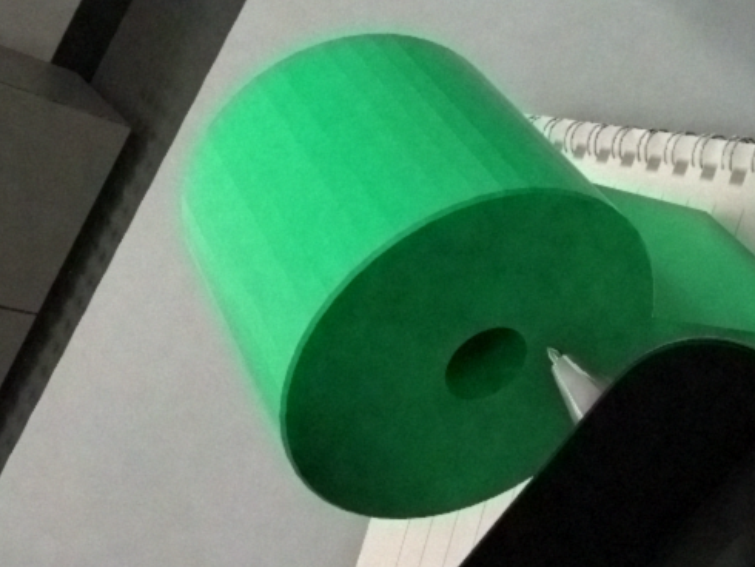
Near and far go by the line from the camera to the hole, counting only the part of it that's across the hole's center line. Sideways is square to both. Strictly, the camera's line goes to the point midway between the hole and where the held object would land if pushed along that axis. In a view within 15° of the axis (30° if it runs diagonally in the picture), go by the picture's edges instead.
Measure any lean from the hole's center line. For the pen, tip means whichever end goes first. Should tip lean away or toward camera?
away
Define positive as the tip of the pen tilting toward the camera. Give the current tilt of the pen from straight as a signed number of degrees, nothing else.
16
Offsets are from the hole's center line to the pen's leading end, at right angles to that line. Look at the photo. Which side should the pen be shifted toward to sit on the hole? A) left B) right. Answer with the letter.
A
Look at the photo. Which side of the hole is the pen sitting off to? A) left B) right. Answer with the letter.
B
